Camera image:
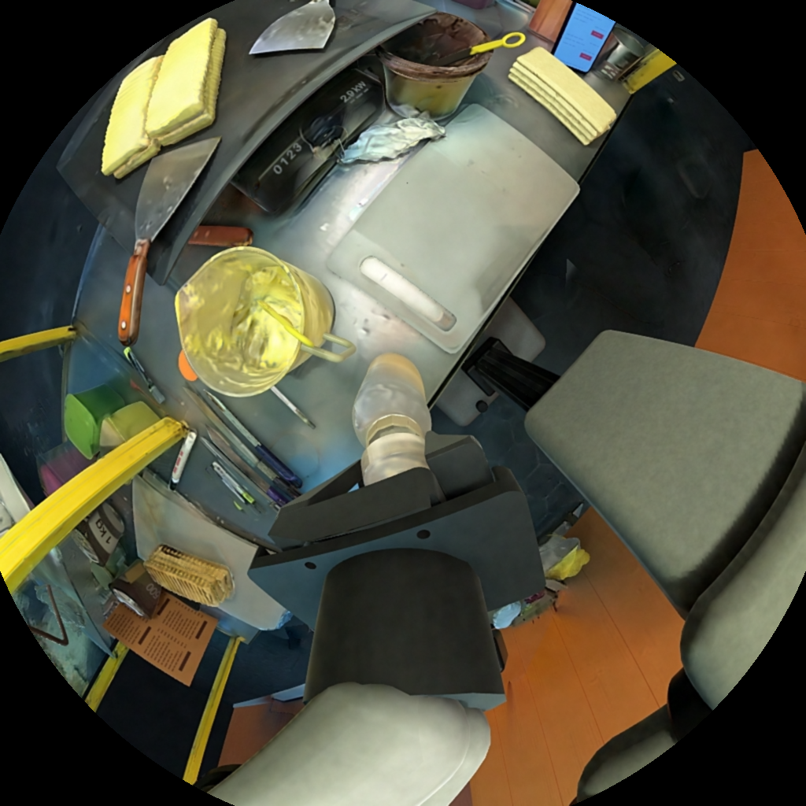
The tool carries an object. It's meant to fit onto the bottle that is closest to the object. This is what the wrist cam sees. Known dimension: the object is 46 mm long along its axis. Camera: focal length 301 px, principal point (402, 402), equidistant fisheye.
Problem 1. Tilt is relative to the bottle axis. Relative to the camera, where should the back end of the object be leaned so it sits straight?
Toward the camera
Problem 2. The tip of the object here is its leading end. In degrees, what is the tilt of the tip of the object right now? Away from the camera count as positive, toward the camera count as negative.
-19°
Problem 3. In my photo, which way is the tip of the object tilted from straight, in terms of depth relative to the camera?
Toward the camera
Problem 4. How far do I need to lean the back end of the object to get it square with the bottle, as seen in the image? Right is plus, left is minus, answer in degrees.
-6°
